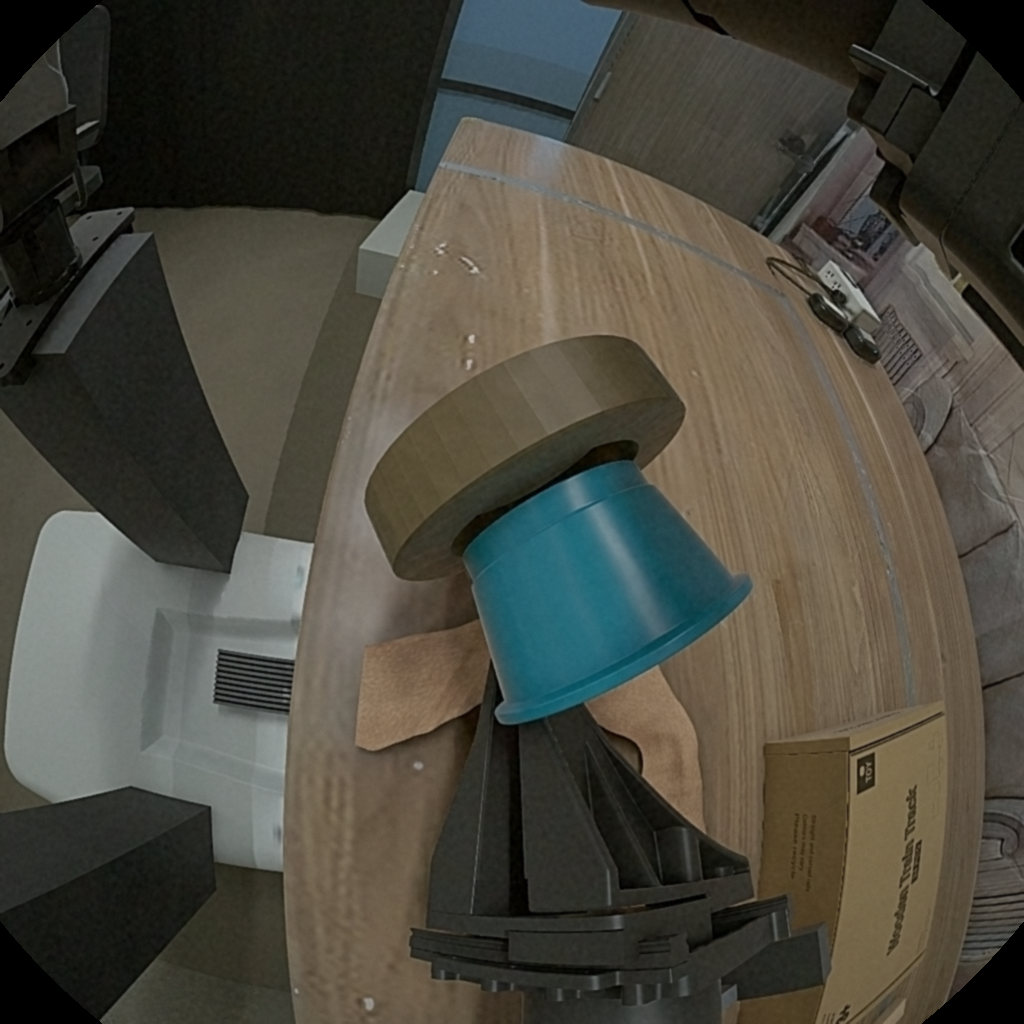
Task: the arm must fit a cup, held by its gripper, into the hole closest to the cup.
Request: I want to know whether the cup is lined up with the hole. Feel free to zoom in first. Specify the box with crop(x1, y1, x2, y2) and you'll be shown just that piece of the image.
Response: crop(380, 360, 740, 720)
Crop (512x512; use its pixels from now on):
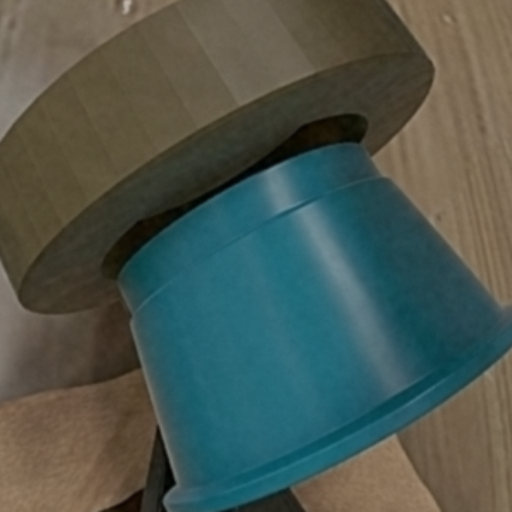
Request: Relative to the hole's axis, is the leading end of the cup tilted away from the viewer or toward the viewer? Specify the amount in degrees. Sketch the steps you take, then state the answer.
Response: If it were straight, the cup would be seen about 79° from end-on
It's seen about 78° from end-on
Its tail end leans 79 - 78 = 1° toward the viewer, so its leading end points away from the viewer
Final answer: 1° away
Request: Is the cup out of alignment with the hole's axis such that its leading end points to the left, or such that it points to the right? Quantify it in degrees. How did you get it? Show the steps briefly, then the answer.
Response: Leading end at (244, 222)
30 mm back along its center line: (319, 359)
If it were straight, that would be at (321, 357)
The difference has a component of 2.4 px to the left
At about 5.33 px/mm, that's 2.4 / 5.33 = 0.5 mm
Its tail end leans asin(0.5 / 30) = 1° that way, so its leading end points to the right
Final answer: 1° right
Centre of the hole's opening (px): (238, 204)
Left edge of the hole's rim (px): (108, 279)
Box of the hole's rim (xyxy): [101, 113, 368, 279]
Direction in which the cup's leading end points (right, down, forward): [-0.45, -0.85, 0.26]
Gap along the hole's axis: 4.5 mm
